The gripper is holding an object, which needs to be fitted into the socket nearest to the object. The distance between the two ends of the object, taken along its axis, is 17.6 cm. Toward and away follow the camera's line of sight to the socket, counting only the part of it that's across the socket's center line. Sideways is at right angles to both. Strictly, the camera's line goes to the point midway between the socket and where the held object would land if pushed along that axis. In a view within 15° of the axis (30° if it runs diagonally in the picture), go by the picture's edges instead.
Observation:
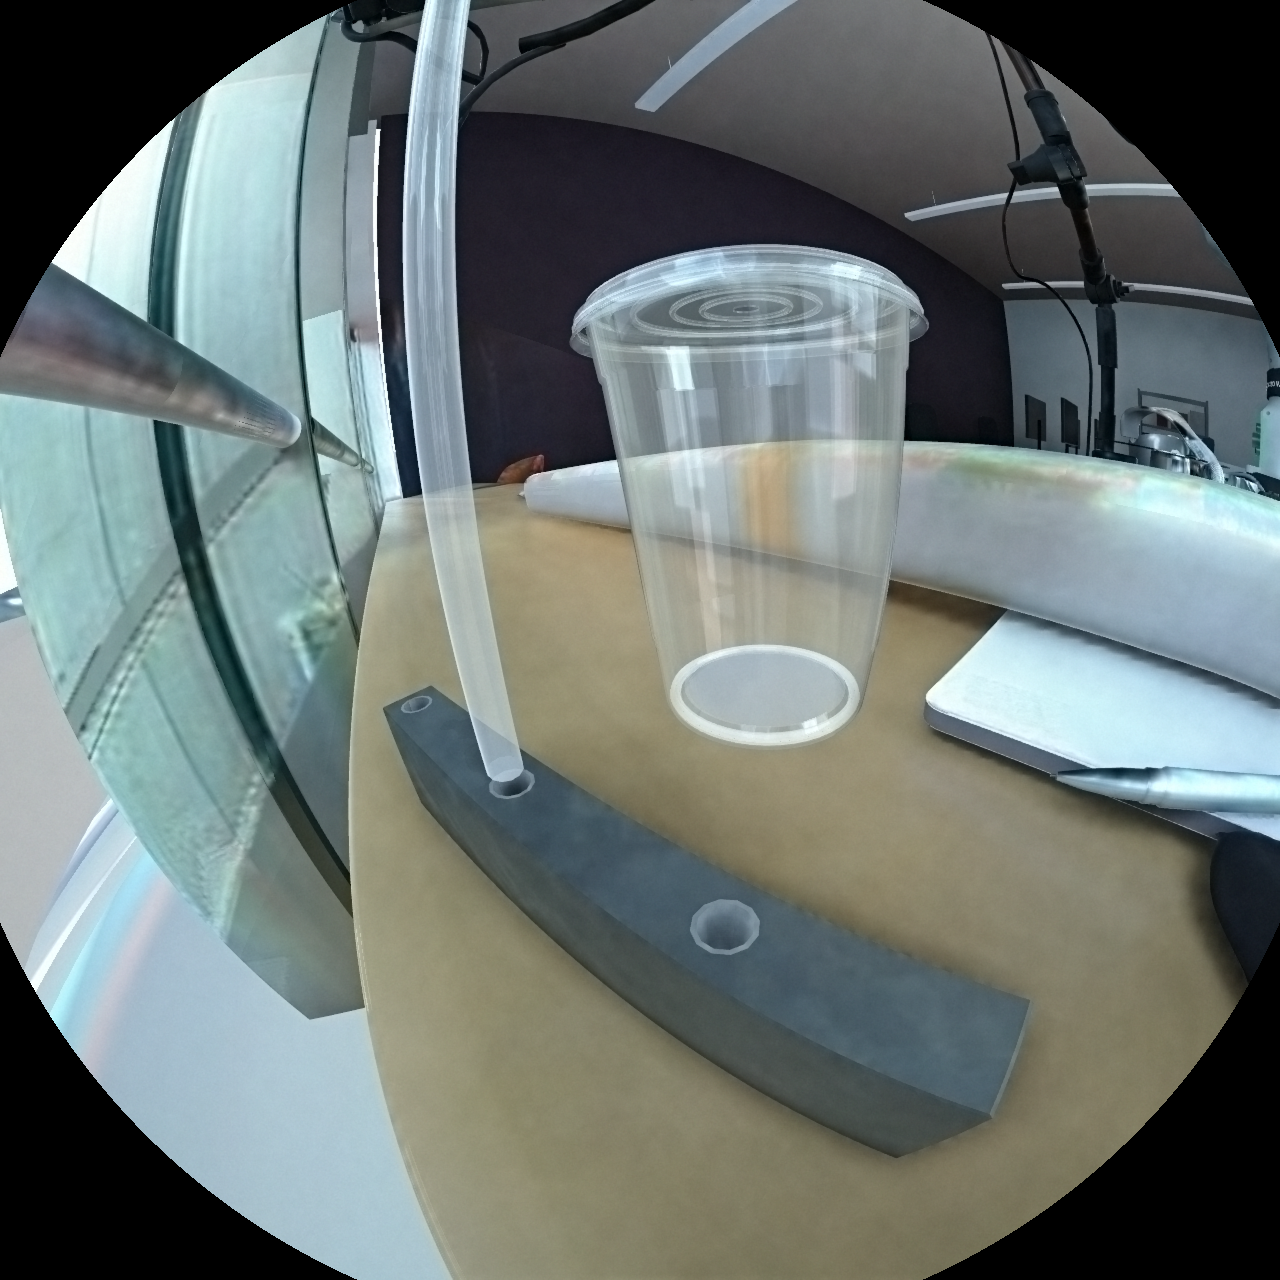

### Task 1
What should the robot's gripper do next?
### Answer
Swing the object's tail end 7 degrees further from the camera, pivoting on its lower end. Shift the object 3.5 mm further from the camera. Then push it straight in.
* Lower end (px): (505, 768)
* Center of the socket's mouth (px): (511, 783)
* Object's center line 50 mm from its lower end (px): (439, 425)
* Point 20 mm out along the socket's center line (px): (481, 678)
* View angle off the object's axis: 48 degrees
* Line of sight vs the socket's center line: 53 degrees
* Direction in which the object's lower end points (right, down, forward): [0.03, 0.88, 0.48]
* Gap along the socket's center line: 5.8 mm
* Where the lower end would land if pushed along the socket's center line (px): (514, 796)
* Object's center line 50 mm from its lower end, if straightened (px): (428, 429)
